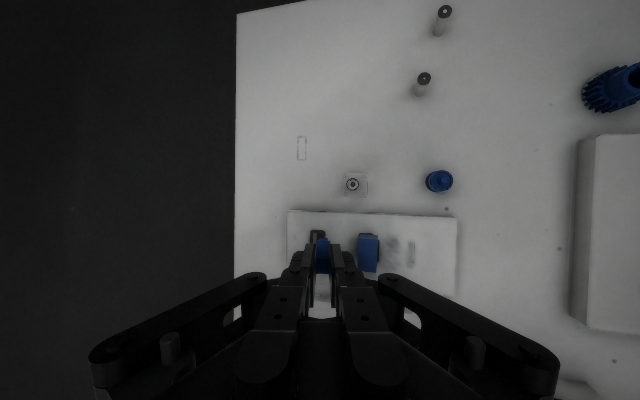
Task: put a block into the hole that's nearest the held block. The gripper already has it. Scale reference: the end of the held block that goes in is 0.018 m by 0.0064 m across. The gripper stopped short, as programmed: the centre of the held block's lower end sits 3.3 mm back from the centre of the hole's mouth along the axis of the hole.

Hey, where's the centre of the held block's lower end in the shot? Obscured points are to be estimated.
(322, 249)

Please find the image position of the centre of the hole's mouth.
(317, 246)

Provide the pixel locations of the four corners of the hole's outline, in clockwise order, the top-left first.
(312, 232), (322, 233), (322, 259), (312, 258)

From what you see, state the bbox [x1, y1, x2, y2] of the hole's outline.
[312, 232, 322, 259]

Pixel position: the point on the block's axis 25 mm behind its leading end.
(322, 265)

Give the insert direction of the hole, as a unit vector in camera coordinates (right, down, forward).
[0.26, -0.02, 0.97]

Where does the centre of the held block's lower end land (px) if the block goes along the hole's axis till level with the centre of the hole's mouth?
(323, 248)

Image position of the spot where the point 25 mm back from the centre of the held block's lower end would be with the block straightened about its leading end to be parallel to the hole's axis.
(312, 259)

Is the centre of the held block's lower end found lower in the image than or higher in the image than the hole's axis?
lower

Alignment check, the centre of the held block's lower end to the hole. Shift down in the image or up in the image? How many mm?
up, 1.8 mm

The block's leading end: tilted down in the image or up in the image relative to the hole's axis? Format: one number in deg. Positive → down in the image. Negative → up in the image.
-8

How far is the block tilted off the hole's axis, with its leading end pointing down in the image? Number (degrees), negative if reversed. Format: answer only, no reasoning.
-8

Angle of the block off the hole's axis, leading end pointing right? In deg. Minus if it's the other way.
-14

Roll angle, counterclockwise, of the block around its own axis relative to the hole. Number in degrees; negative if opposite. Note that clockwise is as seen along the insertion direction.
-2

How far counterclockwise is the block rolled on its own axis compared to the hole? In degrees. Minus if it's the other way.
-2
